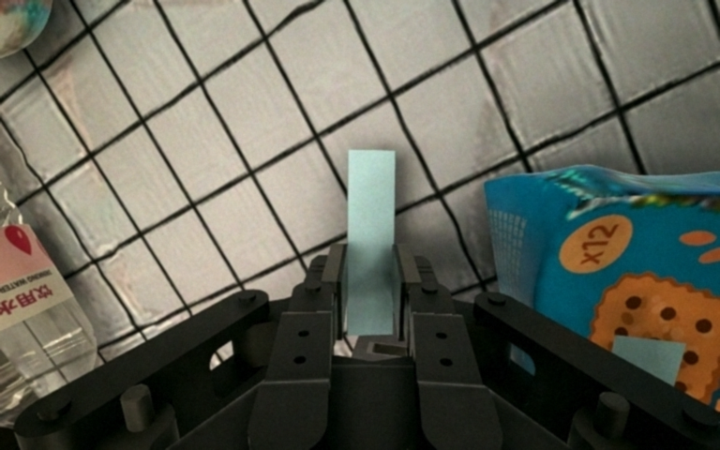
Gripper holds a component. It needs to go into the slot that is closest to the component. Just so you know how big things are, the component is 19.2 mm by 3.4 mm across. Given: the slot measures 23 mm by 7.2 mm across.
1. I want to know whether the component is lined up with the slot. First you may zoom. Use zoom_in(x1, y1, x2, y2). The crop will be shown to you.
zoom_in(250, 180, 500, 430)
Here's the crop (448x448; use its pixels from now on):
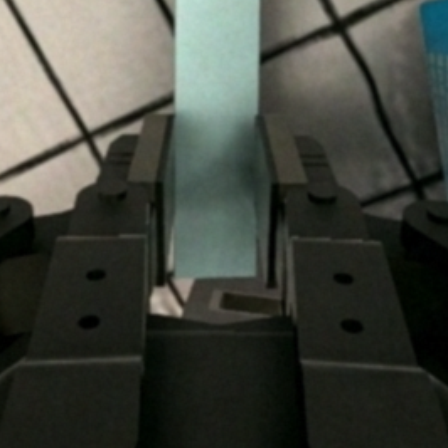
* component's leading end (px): (214, 275)

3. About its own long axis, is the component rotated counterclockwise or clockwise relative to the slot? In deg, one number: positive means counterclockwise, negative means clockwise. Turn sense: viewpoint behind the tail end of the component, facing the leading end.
16.4

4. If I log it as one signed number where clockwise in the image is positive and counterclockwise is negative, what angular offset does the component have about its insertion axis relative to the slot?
-16.4°
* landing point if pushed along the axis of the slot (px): (213, 303)
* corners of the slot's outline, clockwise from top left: (222, 291), (318, 304), (317, 322), (218, 308)

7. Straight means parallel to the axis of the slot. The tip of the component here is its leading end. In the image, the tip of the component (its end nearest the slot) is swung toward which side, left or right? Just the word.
right

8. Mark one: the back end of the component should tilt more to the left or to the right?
right
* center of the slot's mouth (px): (268, 306)
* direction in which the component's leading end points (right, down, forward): [-0.01, 1.00, 0.08]

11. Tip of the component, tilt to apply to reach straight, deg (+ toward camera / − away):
-11.6°

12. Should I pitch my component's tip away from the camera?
Yes.
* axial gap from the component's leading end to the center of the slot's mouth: 7.8 mm

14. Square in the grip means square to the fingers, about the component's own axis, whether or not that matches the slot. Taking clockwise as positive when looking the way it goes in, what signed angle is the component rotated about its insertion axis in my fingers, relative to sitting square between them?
-6.6°
